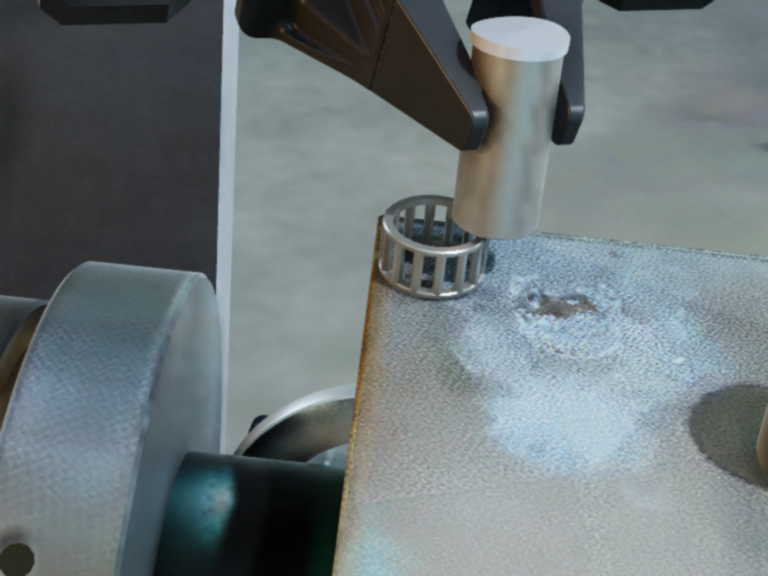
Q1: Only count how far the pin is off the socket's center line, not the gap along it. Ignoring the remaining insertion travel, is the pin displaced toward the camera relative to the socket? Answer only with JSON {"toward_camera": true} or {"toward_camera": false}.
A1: {"toward_camera": false}

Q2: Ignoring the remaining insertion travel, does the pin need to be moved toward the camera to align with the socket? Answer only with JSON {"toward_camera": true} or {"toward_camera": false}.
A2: {"toward_camera": true}

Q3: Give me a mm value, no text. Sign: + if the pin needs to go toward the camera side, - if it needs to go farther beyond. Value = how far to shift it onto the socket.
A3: 2

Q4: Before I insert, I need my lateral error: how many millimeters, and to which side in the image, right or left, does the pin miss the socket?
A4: 13 mm, right

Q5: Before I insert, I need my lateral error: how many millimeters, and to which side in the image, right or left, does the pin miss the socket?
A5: 13 mm, right

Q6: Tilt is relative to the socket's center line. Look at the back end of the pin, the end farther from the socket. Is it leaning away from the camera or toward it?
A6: Away

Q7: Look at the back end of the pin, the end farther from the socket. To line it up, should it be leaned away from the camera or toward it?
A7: Toward it

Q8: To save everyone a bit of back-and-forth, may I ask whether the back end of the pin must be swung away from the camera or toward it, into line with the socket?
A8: Toward
